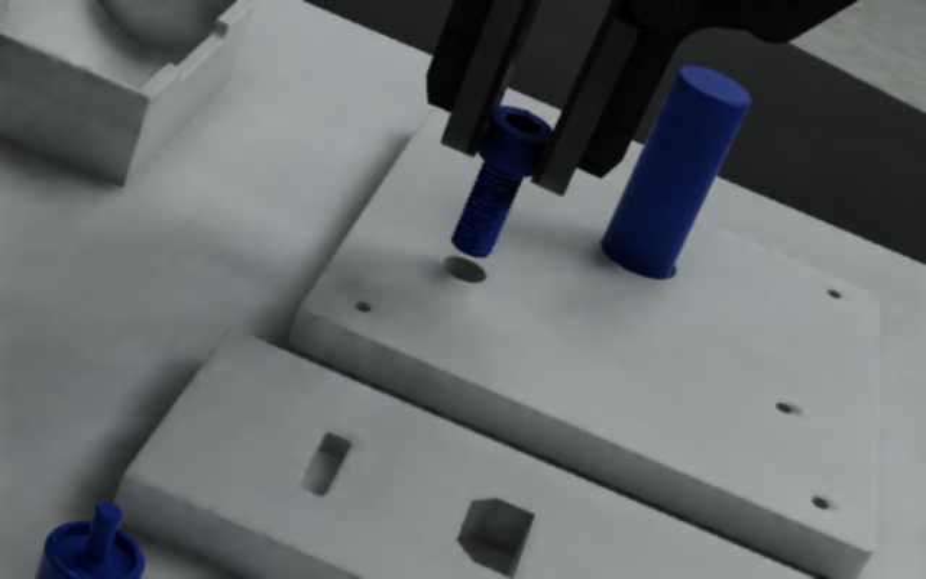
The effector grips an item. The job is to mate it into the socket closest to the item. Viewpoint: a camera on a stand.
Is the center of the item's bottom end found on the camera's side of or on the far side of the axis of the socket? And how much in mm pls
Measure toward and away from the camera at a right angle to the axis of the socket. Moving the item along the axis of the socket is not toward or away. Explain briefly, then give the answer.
Bottom at [470, 247], socket at [463, 269]
Gap along the axis ≈ 5.8 mm
Pushed straight in, it lands at [460, 271]
Its miss has a component of 3.7 px towards the camera
Scale that way ≈ 2.33 px/mm
Offset = 3.7 / 2.33 = 1.6 mm
Answer: camera's side, 1.6 mm
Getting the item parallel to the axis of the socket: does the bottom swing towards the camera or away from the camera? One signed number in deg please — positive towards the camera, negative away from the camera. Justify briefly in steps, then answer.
If it were straight, the item would be seen about 64° from end-on
It's seen about 62° from end-on
Its top leans 64 - 62 = 2° towards the camera, so its bottom points away from the camera
Answer: 2
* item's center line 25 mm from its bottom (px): [516, 138]
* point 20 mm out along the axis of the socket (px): [499, 182]
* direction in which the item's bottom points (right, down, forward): [-0.34, 0.80, 0.49]
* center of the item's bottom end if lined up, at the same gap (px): [473, 244]
